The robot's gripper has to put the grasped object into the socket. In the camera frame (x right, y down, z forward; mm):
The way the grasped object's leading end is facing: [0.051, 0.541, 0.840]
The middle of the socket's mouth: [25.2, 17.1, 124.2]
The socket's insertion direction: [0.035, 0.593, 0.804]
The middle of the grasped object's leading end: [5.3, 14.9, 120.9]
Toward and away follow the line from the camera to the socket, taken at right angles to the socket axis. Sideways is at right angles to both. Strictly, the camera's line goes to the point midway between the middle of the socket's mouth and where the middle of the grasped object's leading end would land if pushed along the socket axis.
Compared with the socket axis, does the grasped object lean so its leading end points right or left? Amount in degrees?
0°

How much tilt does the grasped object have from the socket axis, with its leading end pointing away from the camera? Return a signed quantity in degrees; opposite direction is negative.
4

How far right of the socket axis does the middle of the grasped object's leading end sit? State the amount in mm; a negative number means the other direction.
-19.4

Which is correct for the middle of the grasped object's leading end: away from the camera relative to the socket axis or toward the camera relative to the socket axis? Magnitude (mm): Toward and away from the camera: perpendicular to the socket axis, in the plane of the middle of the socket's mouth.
toward, 3.9 mm
